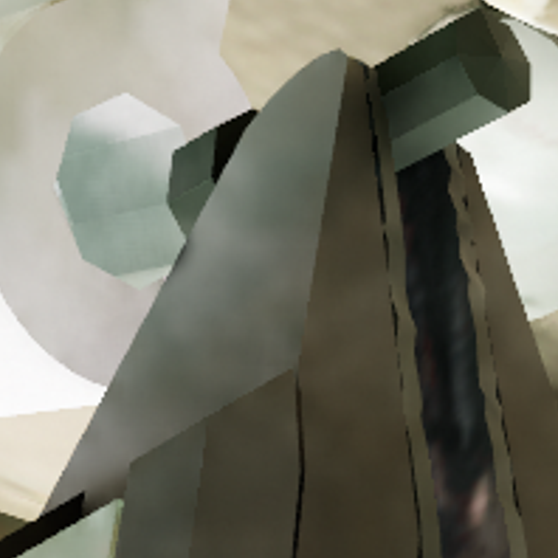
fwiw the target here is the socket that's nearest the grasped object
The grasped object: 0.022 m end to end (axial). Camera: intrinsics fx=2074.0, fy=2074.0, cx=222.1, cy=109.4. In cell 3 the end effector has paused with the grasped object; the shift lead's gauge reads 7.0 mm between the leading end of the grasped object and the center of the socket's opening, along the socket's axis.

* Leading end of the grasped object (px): (225, 206)
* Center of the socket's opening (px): (132, 190)
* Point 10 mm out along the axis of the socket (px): (245, 163)
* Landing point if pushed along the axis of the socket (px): (146, 223)
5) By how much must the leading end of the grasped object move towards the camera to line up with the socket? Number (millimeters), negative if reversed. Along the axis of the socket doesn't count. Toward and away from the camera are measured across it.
0.6
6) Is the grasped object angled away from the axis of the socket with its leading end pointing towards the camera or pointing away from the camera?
Towards
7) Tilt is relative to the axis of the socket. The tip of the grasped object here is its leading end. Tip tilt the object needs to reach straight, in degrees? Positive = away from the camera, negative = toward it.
+2°
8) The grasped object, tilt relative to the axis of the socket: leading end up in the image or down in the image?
Down
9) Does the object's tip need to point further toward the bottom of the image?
No
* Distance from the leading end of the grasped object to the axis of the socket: 2.2 mm
